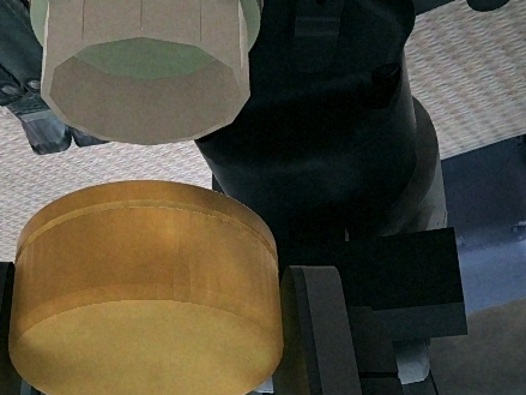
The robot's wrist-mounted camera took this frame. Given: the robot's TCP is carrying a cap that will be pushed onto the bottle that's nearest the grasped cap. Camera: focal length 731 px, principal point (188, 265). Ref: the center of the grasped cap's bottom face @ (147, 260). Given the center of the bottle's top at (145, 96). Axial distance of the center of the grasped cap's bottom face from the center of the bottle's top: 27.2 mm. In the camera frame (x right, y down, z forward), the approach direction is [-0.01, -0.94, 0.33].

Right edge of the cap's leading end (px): (275, 261)
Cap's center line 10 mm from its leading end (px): (147, 317)
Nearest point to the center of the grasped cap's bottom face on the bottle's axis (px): (143, 252)
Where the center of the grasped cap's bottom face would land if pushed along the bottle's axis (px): (149, 107)
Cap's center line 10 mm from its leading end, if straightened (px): (147, 322)
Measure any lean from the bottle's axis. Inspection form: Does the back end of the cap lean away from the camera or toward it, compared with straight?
The back end leans 13.0° toward the camera.
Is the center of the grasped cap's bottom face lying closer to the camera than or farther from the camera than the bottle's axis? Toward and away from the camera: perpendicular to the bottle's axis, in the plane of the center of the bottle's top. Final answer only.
Farther
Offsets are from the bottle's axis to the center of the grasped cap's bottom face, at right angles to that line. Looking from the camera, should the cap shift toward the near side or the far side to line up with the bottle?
Near side
